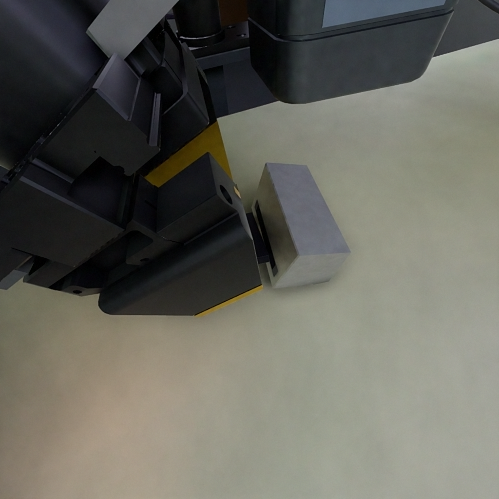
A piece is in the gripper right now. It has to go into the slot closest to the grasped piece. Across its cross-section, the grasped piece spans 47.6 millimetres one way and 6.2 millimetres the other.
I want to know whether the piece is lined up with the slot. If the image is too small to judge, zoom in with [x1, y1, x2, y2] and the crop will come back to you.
[190, 170, 330, 310]
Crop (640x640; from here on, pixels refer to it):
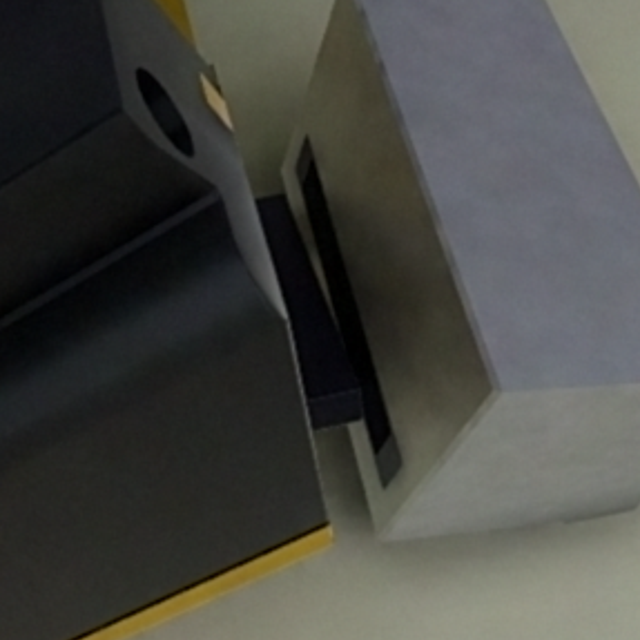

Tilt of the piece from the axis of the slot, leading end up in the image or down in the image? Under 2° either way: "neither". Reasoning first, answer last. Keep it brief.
Leading end at (321, 293)
10 mm back along its center line: (253, 308)
If it were straight, that would be at (254, 295)
The difference has a component of 12.3 px down in the image
At about 7.0 px/mm, that's 12.3 / 7.0 = 1.8 mm
Its back end leans asin(1.8 / 10) = 10° that way, so its leading end points up in the image
Answer: up

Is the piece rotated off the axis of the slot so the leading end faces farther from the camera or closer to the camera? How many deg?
closer, 12°

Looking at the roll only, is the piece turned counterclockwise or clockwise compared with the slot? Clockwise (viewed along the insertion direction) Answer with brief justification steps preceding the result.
Across its leading end, its midline runs from (319, 276) to (322, 310)
Matched to the slot, that would run from (320, 281) to (321, 305)
So it's rolled about 18° counterclockwise
Answer: counterclockwise

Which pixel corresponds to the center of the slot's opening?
(341, 297)

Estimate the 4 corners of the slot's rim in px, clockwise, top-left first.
(312, 157), (391, 432), (375, 457), (301, 187)

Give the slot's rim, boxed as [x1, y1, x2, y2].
[301, 157, 391, 457]

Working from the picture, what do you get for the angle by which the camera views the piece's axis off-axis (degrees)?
83°

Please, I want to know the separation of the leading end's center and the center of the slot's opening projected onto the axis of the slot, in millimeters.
2.9 mm

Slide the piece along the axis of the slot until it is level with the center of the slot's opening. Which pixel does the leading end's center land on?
(339, 293)
